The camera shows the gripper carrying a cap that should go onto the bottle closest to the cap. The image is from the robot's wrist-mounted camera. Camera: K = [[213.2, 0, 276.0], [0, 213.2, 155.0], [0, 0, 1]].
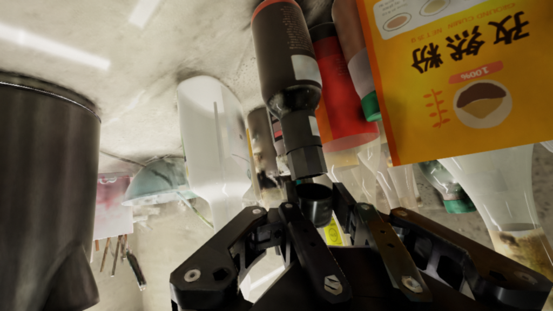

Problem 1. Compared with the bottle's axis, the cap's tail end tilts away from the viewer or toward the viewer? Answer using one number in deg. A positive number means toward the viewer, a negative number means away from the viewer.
-28
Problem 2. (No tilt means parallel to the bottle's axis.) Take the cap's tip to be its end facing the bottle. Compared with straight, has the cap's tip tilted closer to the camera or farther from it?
Closer to the camera.
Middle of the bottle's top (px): (309, 176)
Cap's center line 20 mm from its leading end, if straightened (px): (318, 216)
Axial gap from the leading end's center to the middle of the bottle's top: 0.0109 m
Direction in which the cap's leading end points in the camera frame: [0.01, -0.96, -0.28]
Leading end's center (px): (312, 190)
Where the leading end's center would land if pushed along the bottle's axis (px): (309, 177)
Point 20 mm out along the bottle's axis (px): (315, 202)
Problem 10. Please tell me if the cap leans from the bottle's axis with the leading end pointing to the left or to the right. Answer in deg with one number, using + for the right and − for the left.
+15
